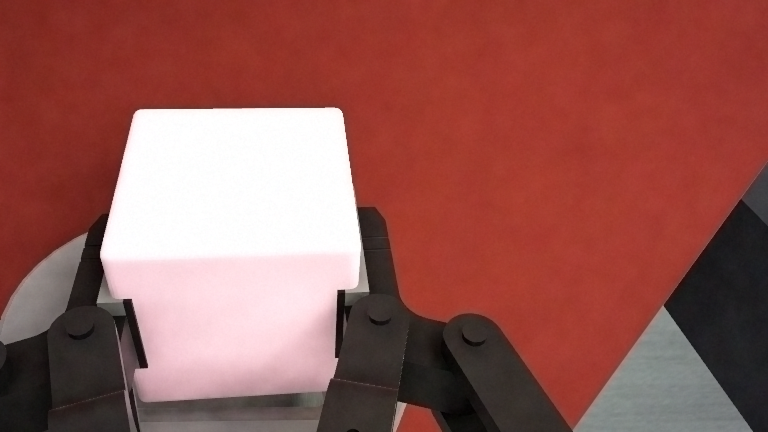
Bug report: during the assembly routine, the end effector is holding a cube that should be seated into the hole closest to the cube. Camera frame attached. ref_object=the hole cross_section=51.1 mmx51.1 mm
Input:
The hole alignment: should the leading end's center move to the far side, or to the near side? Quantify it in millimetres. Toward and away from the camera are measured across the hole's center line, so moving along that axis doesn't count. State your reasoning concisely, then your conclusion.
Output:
Leading end at (249, 318), hole at (220, 330)
Gap along the axis ≈ 9.7 mm
Pushed straight in, it lands at (244, 343)
Its miss has a component of 9.0 px to the near side
Scale that way ≈ 2.72 px/mm
Offset = 9.0 / 2.72 = 3.3 mm
Answer: 3.3 mm to the far side
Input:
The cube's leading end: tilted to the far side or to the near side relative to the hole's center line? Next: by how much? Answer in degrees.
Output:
6° to the far side
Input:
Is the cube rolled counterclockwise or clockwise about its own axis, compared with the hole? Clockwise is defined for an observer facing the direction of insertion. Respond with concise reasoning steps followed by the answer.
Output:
Across its leading end, its midline runs from (151, 323) to (343, 314)
Matched to the hole, that would run from (151, 329) to (342, 308)
So it's rolled about 4° clockwise
Answer: Clockwise
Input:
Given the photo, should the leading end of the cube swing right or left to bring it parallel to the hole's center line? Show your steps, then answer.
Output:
Leading end at (249, 318)
50 mm back along its center line: (236, 169)
If it were straight, that would be at (283, 161)
The difference has a component of 43.8 px left
At about 4.6 px/mm, that's 43.8 / 4.6 = 9.5 mm
Its tail end leans asin(9.5 / 50) = 11° that way, so its leading end points right
Answer: Left
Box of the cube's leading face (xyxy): [139, 249, 351, 406]
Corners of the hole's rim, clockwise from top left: (127, 263), (300, 272), (324, 406), (113, 408)
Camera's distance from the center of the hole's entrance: 20.3 cm
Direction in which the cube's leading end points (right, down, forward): [-0.07, 0.75, 0.66]
